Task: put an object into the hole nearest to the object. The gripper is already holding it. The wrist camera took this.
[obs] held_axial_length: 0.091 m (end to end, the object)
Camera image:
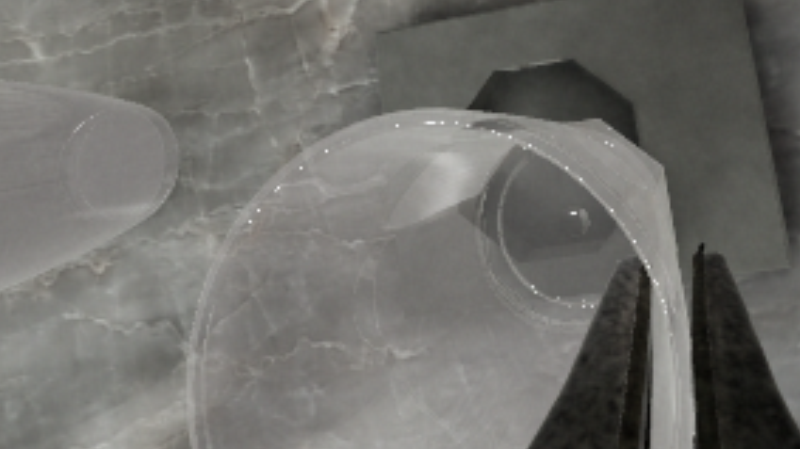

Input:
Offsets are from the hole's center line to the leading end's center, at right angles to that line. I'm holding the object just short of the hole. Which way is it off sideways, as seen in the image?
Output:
Right.
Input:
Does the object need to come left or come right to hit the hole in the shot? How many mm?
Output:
Left, 11.3 mm
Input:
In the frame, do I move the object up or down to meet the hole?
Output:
up
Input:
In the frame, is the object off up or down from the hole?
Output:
down
